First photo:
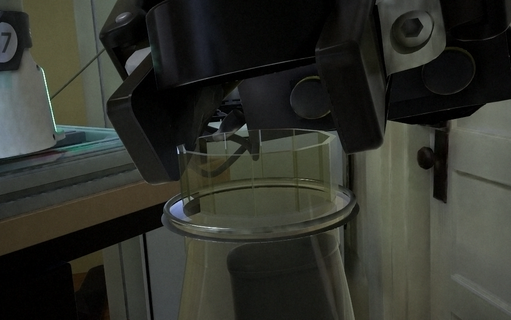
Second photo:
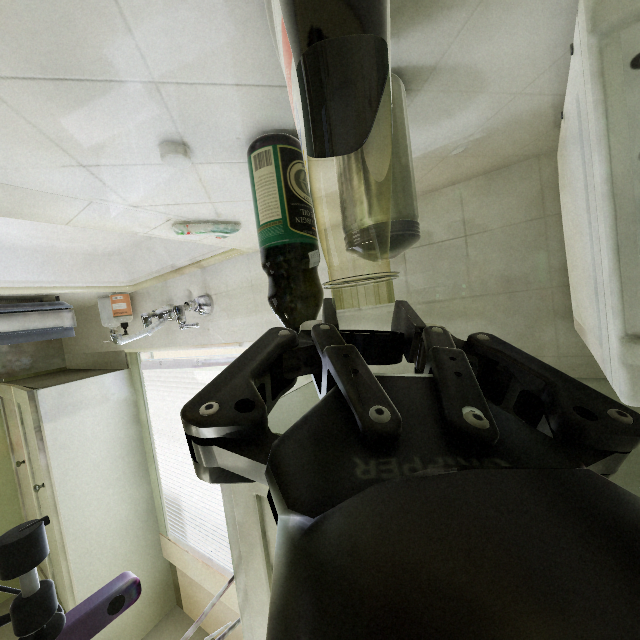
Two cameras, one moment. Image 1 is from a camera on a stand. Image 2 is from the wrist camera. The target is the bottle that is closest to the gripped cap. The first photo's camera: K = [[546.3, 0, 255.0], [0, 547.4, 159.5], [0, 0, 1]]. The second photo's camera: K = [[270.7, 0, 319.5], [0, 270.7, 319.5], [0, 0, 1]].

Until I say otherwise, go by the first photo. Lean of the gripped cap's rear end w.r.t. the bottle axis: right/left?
Left
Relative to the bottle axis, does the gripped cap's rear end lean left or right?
Left
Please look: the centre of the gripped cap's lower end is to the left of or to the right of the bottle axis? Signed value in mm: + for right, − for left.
0
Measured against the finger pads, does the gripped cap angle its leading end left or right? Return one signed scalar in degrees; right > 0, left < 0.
0
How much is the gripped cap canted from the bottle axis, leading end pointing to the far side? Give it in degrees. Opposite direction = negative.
-5
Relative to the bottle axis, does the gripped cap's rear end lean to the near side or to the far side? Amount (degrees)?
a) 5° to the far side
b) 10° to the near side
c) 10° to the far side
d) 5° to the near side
a
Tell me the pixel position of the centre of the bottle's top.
(255, 140)
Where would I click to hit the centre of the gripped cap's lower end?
(253, 74)
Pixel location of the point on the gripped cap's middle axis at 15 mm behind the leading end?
(238, 3)
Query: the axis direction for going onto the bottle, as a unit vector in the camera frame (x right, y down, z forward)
[0.06, 0.98, 0.19]
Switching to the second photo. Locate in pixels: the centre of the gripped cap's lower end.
(367, 331)
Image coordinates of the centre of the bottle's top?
(363, 306)
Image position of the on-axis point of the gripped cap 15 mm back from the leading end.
(366, 357)
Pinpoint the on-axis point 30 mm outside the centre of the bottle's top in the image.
(370, 358)
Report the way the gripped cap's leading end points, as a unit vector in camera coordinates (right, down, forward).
[0.03, -1.00, -0.02]
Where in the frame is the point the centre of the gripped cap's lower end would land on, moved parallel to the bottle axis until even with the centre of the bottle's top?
(363, 306)
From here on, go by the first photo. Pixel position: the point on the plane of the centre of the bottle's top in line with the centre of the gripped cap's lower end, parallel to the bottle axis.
(256, 140)
